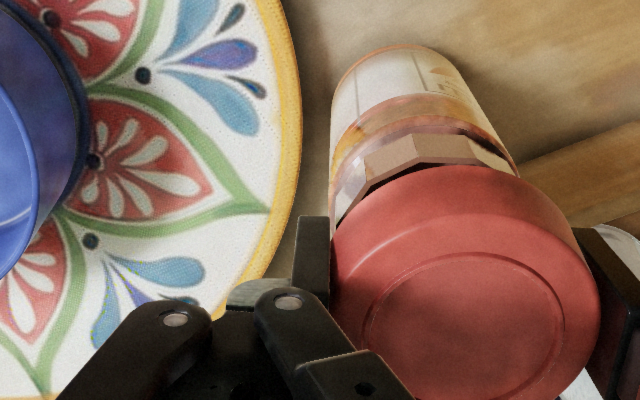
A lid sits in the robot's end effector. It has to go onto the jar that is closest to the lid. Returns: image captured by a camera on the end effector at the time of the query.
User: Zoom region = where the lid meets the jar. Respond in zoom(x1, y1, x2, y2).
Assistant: zoom(250, 10, 640, 400)
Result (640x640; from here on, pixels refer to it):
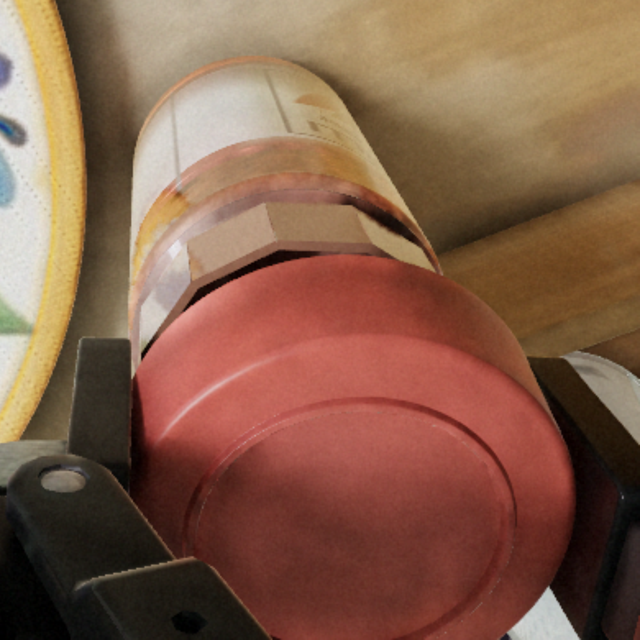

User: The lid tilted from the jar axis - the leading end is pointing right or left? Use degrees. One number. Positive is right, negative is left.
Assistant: 2

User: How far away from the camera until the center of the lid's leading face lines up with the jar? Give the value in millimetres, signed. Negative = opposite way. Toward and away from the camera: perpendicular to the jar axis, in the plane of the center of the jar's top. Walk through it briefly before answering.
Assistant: Leading end at (325, 441), jar at (307, 399)
Gap along the axis ≈ 11.7 mm
Pushed straight on, it lands at (313, 400)
Its miss has a component of 3.3 px away from the camera
Scale that way ≈ 6.07 px/mm
Offset = 3.3 / 6.07 = 0.5 mm
Answer: -0.5

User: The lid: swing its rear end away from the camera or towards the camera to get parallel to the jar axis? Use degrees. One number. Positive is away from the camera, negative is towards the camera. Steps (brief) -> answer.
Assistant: If it were straight, the lid would be seen about 32° from end-on
It's seen about 36° from end-on
Its rear end leans 36 - 32 = 4° away from the camera, so its leading end points towards the camera
Answer: -4

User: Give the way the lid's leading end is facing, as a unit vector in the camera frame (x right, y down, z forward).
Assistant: [0.01, -0.48, 0.88]

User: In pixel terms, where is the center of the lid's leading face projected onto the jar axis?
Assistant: (319, 439)

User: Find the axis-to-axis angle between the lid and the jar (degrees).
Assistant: 5
